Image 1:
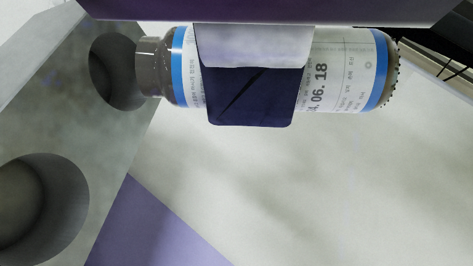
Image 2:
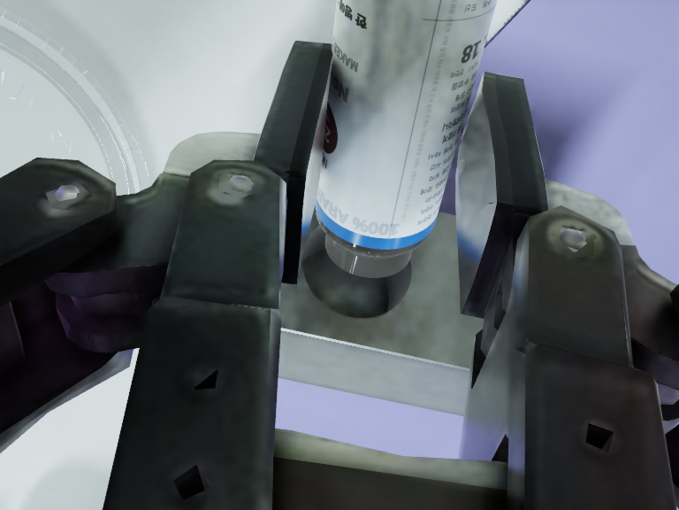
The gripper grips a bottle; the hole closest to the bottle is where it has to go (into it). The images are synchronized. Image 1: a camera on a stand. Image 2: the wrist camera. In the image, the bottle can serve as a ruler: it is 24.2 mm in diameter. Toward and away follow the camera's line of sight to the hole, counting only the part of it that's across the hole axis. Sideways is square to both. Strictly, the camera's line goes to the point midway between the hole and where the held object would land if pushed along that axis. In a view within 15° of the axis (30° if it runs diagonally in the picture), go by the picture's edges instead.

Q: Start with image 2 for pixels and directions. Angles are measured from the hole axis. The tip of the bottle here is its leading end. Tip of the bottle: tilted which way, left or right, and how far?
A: 14.1° to the right
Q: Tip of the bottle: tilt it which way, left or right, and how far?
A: 14.1° to the left
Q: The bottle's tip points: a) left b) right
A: b
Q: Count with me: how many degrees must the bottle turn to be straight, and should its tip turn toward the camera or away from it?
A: 16.9 degrees, away from the camera.
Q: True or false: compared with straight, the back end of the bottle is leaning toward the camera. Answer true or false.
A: false
